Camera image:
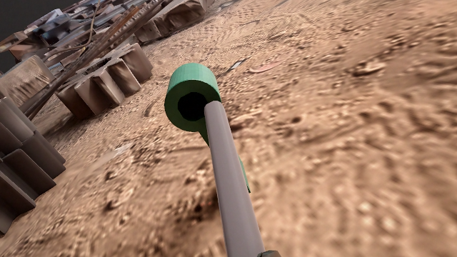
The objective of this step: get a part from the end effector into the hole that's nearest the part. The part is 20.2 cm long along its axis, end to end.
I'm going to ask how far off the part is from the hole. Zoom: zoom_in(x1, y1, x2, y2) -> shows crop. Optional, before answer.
zoom_in(150, 50, 260, 160)
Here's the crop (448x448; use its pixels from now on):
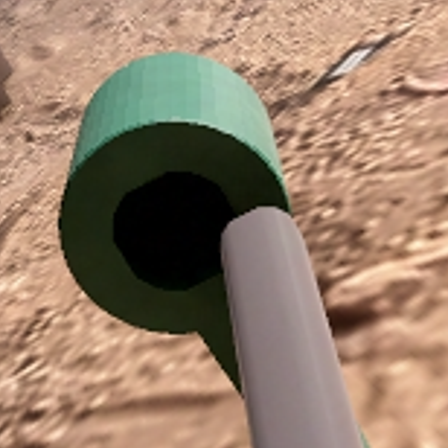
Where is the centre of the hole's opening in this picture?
[177, 232]
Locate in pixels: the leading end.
[262, 244]
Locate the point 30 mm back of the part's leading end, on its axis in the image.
[294, 390]
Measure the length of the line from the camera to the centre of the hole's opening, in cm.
14.8 cm
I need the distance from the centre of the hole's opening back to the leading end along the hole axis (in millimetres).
9.2 mm
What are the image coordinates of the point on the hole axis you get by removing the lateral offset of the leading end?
[177, 262]
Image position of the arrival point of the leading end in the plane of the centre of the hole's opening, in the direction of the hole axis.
[257, 216]
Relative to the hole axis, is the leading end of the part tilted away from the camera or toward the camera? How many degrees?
toward, 6 degrees
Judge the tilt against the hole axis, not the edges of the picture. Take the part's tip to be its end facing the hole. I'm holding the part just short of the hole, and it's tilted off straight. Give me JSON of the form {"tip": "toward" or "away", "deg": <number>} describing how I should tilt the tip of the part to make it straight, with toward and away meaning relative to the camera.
{"tip": "away", "deg": 6}
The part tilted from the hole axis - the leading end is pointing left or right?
left
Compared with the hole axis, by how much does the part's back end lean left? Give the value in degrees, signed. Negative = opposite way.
-2
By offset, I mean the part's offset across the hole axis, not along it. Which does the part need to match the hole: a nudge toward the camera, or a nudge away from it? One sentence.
It needs a nudge away from the camera.
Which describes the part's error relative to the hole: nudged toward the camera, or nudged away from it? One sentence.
It's nudged toward the camera.
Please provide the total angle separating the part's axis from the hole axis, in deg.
6 degrees
